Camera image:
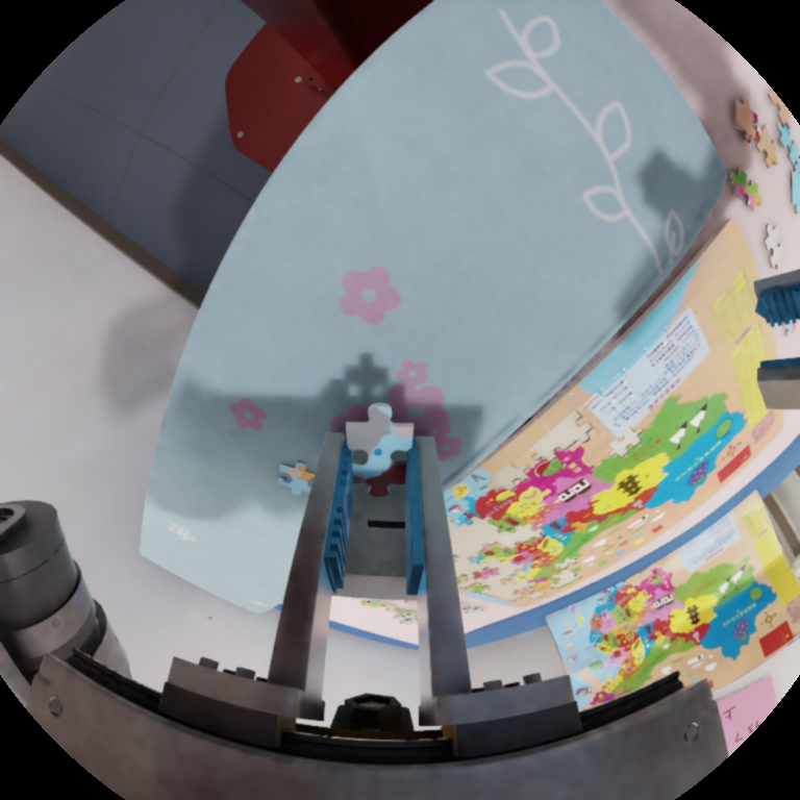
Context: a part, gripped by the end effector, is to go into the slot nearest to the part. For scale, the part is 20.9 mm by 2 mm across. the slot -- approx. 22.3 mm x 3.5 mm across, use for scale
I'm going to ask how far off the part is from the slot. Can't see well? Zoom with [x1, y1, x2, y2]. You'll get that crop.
[280, 380, 480, 580]
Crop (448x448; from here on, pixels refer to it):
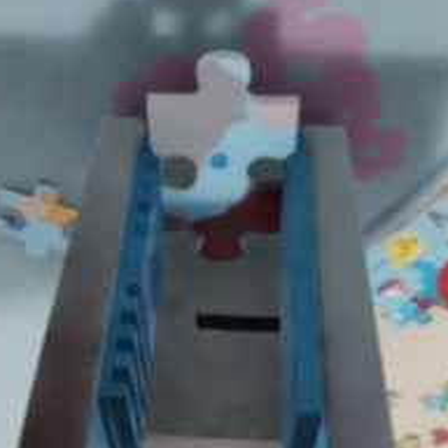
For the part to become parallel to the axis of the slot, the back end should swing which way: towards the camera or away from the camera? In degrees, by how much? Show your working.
Leading end at [221, 259]
30 mm back along its center line: [222, 123]
If it were straight, that would be at [220, 125]
The difference has a component of 2.7 px away from the camera
At about 4.72 px/mm, that's 2.7 / 4.72 = 0.6 mm
Its back end leans asin(0.6 / 30) = 1° that way, so its leading end points towards the camera
So: 1 degree towards
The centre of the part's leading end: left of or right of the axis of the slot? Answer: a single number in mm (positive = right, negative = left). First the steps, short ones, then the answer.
Leading end at [221, 259], slot at [254, 324]
Gap along the axis ≈ 22.3 mm
Pushed straight in, it lands at [221, 330]
Its miss has a component of 32.3 px left
Scale that way ≈ 5.27 px/mm
Offset = 32.3 / 5.27 = 6.1 mm
So: -6.1
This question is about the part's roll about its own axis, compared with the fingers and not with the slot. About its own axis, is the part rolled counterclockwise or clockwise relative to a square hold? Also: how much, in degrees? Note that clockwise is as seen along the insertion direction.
2 degrees counterclockwise
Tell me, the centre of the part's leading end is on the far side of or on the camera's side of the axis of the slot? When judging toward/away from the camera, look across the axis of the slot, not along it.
camera's side
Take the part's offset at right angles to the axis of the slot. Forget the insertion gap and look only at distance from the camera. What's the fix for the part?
Move it away from the camera.
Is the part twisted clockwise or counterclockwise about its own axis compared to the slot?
counterclockwise
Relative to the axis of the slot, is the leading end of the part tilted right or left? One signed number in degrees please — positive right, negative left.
-1
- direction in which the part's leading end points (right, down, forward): [-0.05, 0.83, 0.56]
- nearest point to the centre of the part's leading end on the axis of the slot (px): [257, 252]
